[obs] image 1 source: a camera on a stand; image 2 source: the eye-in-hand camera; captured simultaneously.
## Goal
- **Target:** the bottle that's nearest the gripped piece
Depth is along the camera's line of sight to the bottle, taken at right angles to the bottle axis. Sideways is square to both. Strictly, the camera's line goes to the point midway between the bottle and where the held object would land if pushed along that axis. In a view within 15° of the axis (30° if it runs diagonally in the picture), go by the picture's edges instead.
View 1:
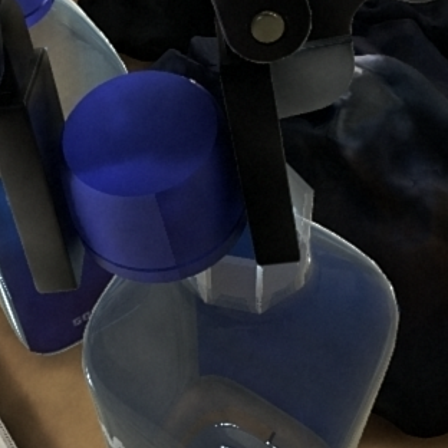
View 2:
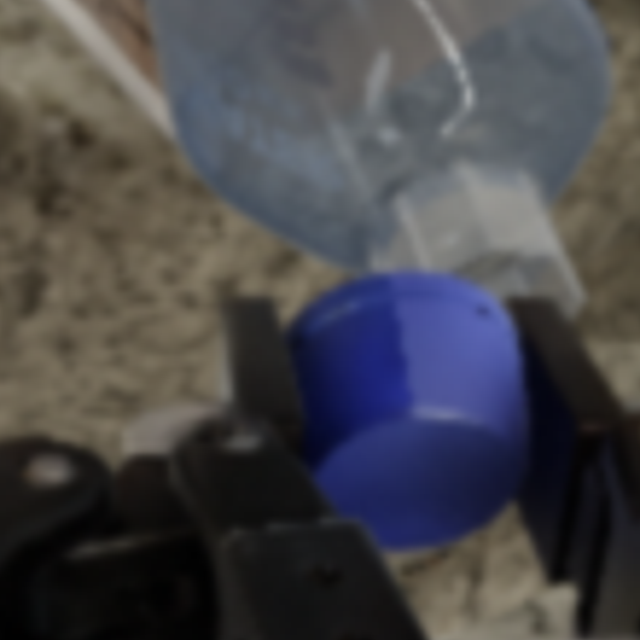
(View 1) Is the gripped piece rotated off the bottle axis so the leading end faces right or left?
Right
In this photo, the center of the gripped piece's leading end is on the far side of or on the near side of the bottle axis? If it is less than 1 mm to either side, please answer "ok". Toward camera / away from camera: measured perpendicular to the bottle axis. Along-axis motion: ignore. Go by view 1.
Near side
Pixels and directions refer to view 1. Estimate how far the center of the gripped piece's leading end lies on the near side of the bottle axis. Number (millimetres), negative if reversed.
2
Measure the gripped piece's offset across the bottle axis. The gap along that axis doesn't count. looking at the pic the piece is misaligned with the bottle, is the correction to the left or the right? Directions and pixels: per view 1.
to the right
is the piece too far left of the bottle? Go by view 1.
yes
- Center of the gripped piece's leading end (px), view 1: [161, 203]
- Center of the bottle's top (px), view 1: [242, 203]
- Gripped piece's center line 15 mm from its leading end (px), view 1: [145, 154]
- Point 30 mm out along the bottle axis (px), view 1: [242, 95]
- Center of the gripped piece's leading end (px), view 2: [394, 357]
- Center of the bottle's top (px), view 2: [493, 314]
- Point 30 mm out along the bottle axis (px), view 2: [561, 490]
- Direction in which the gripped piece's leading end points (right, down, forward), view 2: [0.00, -0.68, 0.74]
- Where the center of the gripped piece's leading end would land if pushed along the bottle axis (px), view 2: [386, 333]
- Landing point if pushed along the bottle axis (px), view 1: [163, 217]
